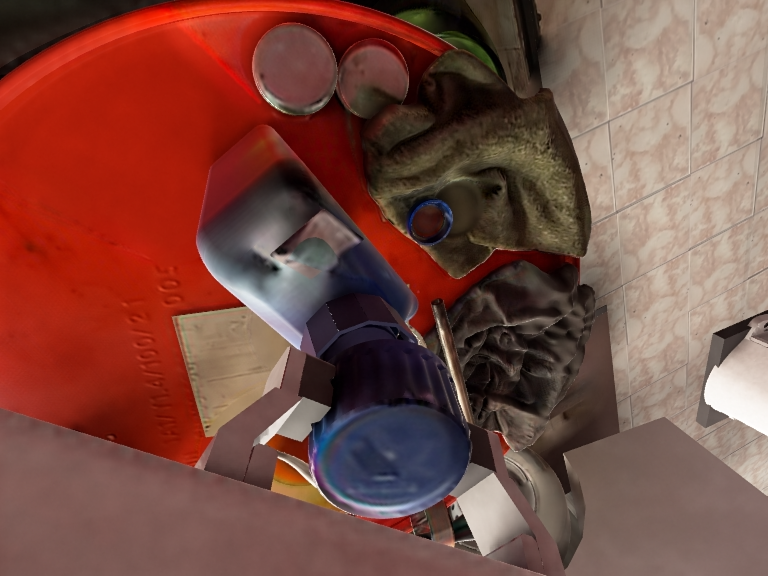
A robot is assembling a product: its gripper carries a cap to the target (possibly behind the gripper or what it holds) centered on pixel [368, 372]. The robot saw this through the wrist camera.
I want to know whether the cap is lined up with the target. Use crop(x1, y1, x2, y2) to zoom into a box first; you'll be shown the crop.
crop(240, 260, 480, 500)
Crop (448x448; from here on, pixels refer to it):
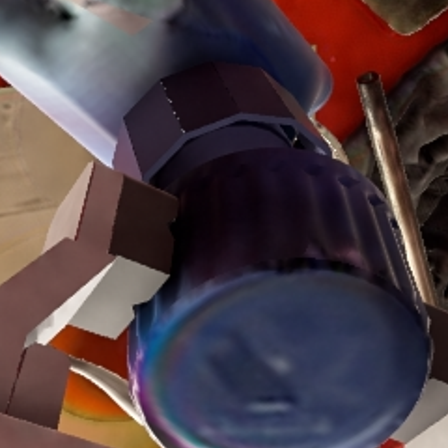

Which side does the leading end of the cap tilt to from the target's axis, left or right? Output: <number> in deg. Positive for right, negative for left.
10.6

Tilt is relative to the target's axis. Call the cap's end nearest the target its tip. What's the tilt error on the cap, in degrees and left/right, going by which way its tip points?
10.6° right

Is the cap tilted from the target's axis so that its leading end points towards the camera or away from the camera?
Away

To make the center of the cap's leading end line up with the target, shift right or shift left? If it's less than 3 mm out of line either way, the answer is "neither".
neither

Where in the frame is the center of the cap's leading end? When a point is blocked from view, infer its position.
[266, 265]

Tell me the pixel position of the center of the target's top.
[239, 209]

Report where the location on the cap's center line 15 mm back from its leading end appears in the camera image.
[276, 327]

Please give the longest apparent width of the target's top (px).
218

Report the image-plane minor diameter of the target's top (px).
169

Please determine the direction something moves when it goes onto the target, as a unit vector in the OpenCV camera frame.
[-0.31, -0.41, 0.86]

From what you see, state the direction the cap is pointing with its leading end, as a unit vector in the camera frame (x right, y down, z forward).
[-0.11, -0.42, 0.90]

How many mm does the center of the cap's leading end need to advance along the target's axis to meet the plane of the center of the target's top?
17.3 mm

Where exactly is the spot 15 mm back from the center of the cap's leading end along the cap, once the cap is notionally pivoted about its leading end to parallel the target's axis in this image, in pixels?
[294, 325]

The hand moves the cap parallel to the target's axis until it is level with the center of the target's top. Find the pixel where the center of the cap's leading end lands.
[239, 208]

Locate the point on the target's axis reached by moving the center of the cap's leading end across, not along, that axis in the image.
[266, 265]

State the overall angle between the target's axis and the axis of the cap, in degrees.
11.4
